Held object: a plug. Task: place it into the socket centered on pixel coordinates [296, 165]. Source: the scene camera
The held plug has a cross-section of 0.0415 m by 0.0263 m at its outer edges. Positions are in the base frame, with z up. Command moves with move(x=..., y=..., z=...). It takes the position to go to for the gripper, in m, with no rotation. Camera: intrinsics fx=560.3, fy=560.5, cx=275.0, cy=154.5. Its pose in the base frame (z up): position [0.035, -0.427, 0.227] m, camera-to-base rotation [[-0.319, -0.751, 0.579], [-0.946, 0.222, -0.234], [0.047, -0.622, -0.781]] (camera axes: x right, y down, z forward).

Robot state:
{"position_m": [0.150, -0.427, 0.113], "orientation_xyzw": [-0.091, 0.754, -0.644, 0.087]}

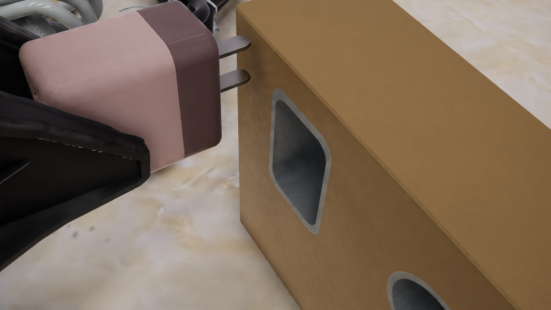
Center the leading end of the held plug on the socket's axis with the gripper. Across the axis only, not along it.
move(x=0.123, y=-0.433, z=0.088)

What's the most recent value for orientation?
[-0.091, 0.754, -0.644, 0.087]
